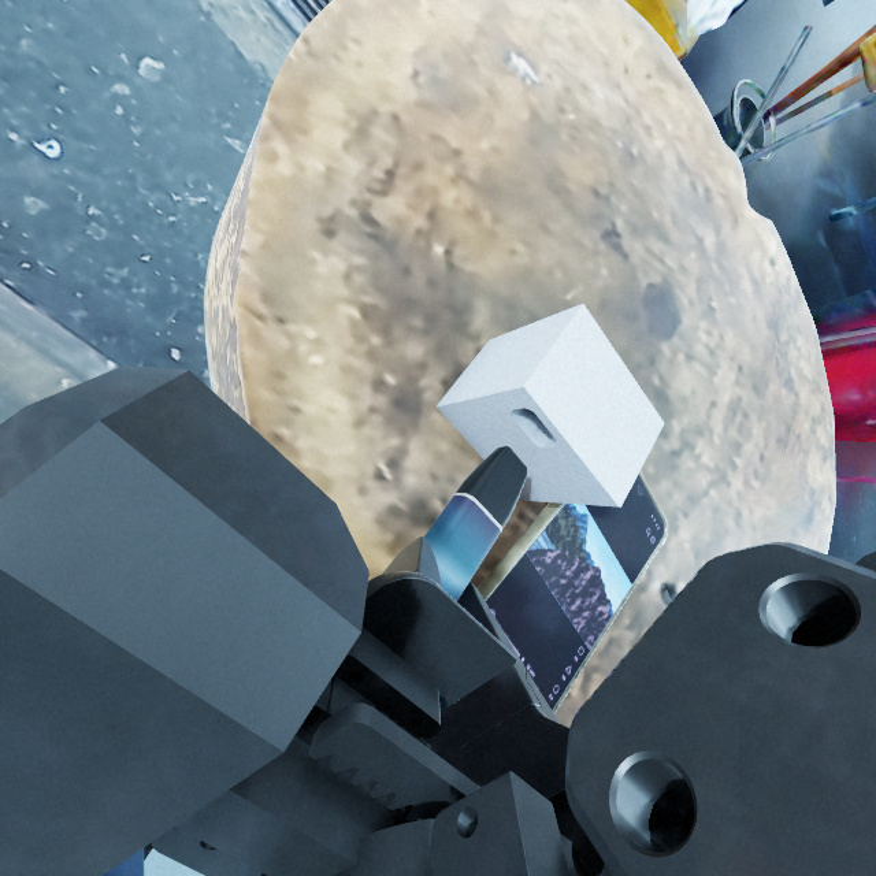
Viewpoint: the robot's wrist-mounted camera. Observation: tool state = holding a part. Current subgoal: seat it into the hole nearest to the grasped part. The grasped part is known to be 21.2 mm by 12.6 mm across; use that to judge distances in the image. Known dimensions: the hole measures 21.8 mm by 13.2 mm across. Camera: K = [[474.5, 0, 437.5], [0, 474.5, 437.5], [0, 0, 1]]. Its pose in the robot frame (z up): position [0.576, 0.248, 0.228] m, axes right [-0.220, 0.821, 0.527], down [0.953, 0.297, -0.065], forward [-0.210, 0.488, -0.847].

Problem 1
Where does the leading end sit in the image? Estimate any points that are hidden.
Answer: [514, 457]
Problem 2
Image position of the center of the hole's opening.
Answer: [534, 428]
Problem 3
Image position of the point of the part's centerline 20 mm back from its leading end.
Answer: [488, 497]
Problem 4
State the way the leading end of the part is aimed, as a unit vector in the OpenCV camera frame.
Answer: [0.56, -0.71, 0.42]
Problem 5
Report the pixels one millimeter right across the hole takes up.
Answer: 2.6
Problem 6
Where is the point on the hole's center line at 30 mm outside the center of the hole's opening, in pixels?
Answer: [494, 487]
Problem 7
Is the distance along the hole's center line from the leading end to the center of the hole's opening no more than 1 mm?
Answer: no
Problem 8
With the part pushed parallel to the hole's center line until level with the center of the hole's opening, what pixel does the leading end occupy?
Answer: [532, 431]
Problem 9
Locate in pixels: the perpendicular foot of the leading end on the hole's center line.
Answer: [516, 455]
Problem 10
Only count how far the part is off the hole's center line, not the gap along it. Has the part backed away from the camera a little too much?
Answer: Yes
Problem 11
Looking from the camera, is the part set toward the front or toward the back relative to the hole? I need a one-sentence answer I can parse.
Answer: It is set toward the back.
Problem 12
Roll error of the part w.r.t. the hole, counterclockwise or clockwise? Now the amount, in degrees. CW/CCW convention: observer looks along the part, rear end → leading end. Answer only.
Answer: 1° counterclockwise
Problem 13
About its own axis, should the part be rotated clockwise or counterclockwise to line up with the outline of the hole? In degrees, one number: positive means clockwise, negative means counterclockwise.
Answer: 1
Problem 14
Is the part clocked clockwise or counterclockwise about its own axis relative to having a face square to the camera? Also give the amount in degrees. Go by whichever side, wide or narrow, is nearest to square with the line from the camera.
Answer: 31° clockwise
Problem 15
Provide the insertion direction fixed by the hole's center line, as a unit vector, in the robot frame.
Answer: [-0.90, 0.44, 0.00]
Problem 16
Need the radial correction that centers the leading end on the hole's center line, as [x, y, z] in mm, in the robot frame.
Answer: [-0.6, -1.2, 2.0]
